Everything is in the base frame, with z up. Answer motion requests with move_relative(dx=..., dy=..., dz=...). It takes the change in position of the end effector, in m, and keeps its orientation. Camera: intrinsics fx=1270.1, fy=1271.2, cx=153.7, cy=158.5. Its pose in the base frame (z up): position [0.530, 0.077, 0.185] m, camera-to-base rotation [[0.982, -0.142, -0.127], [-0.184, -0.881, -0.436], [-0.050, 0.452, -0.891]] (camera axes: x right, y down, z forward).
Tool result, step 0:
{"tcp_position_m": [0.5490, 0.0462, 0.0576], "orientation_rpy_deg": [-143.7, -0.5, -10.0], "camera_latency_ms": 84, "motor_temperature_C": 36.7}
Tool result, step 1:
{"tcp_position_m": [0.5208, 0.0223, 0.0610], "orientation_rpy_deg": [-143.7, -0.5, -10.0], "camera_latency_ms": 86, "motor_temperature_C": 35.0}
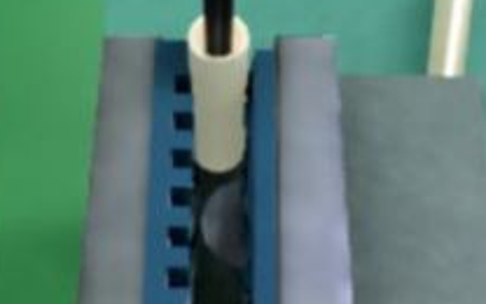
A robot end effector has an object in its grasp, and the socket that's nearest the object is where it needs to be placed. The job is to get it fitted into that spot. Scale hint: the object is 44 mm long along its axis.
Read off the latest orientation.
[-143.7, -0.5, -10.0]
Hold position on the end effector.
move_relative(dx=0.0000, dy=0.0000, dz=0.0000)
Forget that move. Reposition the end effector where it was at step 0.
move_relative(dx=0.0282, dy=0.0239, dz=-0.0034)
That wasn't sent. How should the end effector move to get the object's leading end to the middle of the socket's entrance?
move_relative(dx=0.0016, dy=-0.0122, dz=-0.0055)
